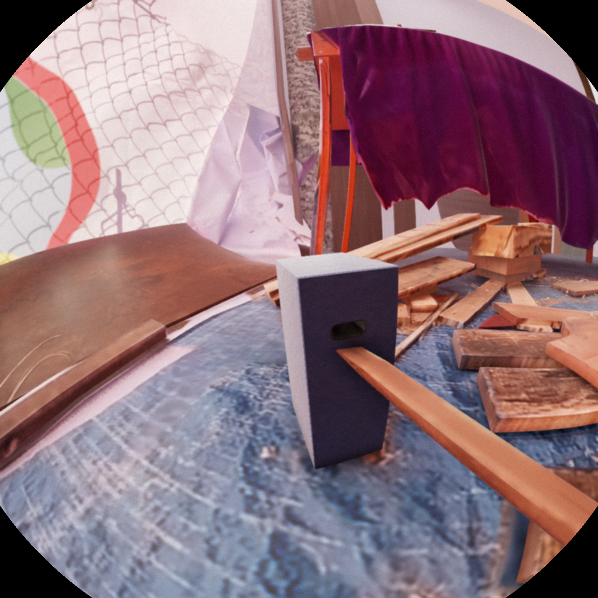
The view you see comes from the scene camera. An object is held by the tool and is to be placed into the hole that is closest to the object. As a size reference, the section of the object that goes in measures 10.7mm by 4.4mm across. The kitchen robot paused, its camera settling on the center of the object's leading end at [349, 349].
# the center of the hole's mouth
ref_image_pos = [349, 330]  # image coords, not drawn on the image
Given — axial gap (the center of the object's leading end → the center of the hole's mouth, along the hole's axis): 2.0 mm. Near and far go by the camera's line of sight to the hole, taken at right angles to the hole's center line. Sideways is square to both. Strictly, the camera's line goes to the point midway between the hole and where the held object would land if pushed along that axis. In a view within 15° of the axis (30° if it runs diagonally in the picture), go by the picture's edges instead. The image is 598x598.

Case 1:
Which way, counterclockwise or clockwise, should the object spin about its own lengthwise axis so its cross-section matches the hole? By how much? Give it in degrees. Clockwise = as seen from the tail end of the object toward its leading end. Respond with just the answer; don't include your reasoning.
Counterclockwise, 12°

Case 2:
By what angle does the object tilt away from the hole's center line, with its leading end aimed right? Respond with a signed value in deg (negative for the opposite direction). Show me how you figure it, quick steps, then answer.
Leading end at [349, 349]
50 mm back along its center line: [473, 447]
If it were straight, that would be at [449, 459]
The difference has a component of 25.5 px right
At about 5.18 px/mm, that's 25.5 / 5.18 = 4.9 mm
Its tail end leans asin(4.9 / 50) = 6° that way, so its leading end points left
=> -6

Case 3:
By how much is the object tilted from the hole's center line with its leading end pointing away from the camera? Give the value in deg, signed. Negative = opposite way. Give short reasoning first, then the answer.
If it were straight, the object would be seen about 36° from end-on
It's seen about 44° from end-on
Its tail end leans 44 - 36 = 8° away from the camera, so its leading end points towards the camera
=> -8

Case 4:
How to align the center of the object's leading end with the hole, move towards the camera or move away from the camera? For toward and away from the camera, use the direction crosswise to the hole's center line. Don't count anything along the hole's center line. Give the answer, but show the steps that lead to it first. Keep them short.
Leading end at [349, 349], hole at [349, 330]
Gap along the axis ≈ 2.0 mm
Pushed straight in, it lands at [347, 346]
Its miss has a component of 10.4 px away from the camera
Scale that way ≈ 2.48 px/mm
Offset = 10.4 / 2.48 = 4.2 mm
=> Towards

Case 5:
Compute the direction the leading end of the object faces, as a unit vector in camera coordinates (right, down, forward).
[-0.38, -0.28, 0.88]

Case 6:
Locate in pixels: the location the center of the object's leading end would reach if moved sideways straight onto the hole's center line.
[351, 332]
